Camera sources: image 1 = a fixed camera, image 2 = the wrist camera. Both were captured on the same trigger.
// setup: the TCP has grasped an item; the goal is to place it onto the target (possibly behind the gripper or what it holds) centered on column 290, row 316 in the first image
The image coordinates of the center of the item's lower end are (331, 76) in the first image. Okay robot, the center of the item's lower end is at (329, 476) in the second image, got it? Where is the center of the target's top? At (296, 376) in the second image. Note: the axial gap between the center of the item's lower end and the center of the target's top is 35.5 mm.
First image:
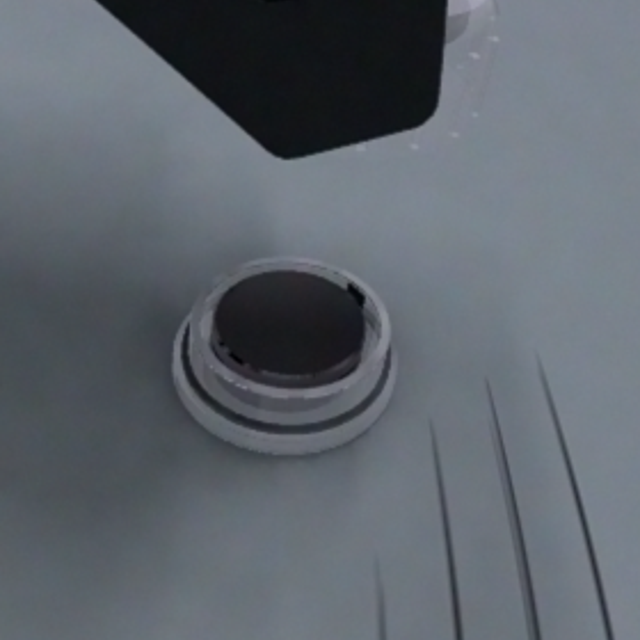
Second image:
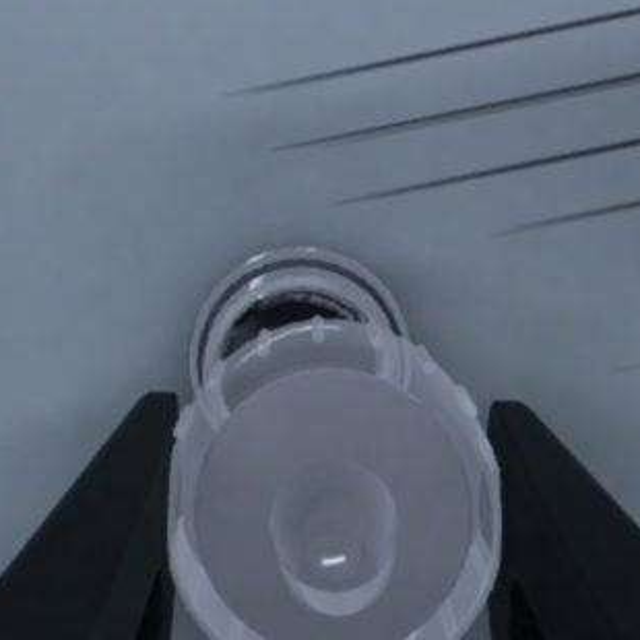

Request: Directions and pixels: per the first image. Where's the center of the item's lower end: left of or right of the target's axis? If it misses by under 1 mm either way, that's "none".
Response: right
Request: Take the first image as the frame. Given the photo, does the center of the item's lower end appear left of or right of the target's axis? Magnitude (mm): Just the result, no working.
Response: right, 2 mm
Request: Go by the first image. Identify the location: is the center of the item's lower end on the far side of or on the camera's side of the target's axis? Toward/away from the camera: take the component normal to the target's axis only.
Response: camera's side
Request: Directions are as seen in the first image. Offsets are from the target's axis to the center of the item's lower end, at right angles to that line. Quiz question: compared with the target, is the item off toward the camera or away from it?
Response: Toward it
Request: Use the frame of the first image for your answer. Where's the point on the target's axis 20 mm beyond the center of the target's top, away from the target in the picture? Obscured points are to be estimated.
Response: (306, 188)
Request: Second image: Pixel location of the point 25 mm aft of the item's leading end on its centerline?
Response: (338, 582)
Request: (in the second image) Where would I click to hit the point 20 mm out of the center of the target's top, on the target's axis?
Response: (300, 434)
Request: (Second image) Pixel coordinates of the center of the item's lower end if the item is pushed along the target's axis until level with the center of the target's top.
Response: (314, 363)
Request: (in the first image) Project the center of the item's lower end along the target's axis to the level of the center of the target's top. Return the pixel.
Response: (300, 331)
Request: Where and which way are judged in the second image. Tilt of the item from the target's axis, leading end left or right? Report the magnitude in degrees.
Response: right, 1°
